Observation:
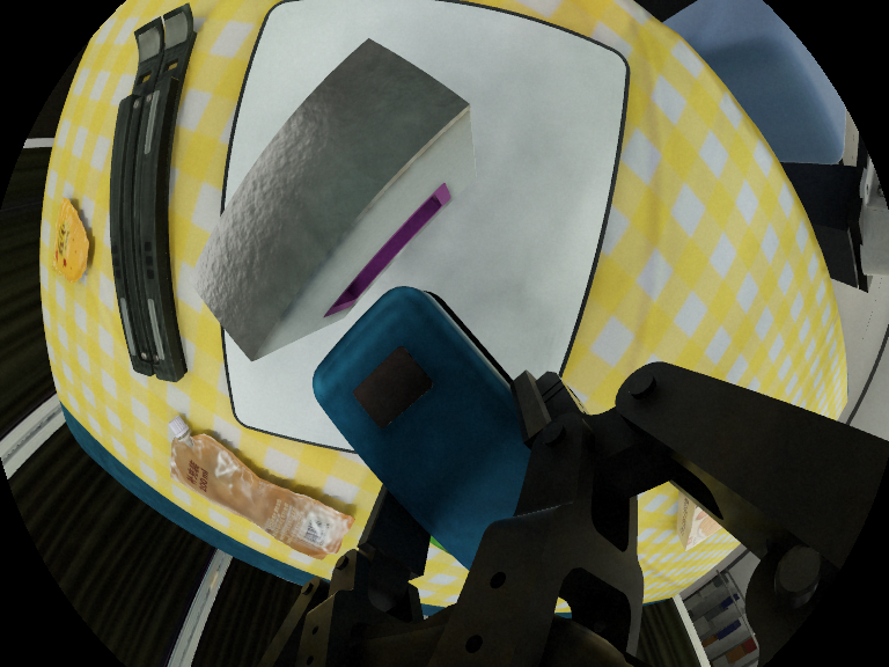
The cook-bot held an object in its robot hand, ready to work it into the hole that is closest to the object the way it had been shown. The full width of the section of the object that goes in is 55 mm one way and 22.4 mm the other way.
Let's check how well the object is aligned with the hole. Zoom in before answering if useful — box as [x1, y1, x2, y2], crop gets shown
[170, 50, 630, 510]
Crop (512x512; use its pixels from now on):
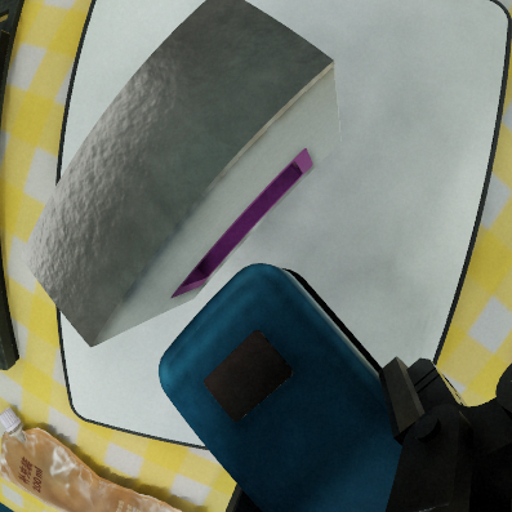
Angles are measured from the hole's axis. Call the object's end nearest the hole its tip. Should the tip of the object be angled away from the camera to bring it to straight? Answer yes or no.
no
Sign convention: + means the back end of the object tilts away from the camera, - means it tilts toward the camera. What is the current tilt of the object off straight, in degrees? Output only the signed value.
-12
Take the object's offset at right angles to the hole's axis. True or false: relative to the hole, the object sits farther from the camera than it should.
False
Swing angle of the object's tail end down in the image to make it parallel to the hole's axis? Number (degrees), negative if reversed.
-5
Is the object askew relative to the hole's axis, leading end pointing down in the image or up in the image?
Up
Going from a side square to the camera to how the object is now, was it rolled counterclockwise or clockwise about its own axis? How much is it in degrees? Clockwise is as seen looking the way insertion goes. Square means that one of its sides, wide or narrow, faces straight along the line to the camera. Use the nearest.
Counterclockwise, 25 degrees
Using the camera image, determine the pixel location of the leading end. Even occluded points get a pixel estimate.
[214, 311]
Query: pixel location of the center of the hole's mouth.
[243, 226]
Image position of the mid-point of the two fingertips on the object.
[332, 449]
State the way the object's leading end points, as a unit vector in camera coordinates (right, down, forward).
[-0.65, -0.75, 0.14]
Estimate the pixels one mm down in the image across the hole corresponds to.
2.9
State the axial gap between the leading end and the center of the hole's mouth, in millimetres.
14.8 mm
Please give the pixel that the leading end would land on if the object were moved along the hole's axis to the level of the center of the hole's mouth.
[182, 279]
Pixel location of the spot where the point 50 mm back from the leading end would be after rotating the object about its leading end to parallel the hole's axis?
[324, 417]
